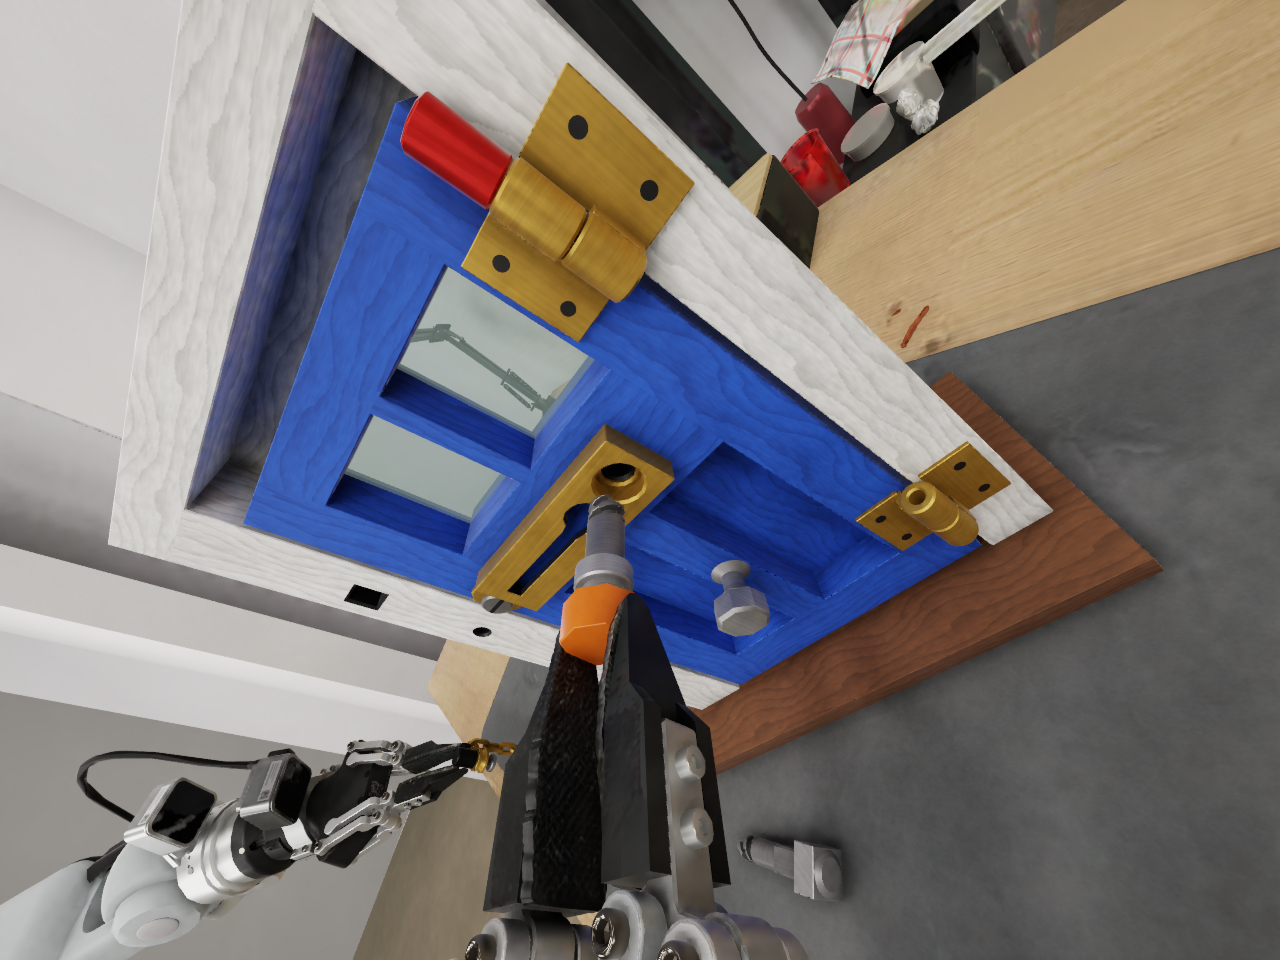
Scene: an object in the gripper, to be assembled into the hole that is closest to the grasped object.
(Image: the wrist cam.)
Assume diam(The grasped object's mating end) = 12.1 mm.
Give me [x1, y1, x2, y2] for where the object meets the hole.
[520, 410, 710, 600]
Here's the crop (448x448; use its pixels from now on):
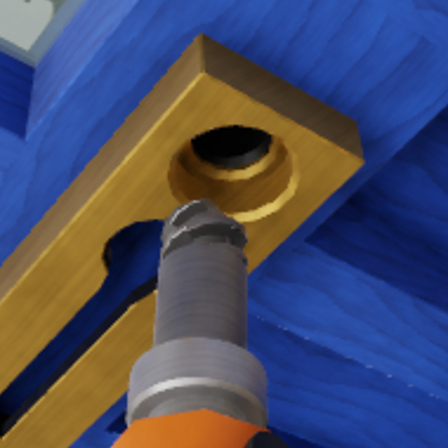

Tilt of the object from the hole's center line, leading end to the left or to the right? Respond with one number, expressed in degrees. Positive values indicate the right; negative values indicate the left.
+3.2

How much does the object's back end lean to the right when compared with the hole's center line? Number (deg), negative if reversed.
-3.2

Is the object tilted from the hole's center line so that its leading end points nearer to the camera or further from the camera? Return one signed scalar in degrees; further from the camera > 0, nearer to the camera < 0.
-0.7

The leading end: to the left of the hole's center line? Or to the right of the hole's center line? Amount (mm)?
Left, 4.3 mm

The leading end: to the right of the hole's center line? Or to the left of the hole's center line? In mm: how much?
Left, 4.3 mm
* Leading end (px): (206, 201)
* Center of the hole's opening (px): (233, 174)
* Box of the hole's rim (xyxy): [174, 128, 293, 216]
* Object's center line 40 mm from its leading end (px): (196, 437)
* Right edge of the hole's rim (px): (294, 170)
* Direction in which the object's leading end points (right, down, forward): [-0.02, -0.68, 0.74]
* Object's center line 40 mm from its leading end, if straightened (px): (215, 434)
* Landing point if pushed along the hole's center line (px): (204, 171)
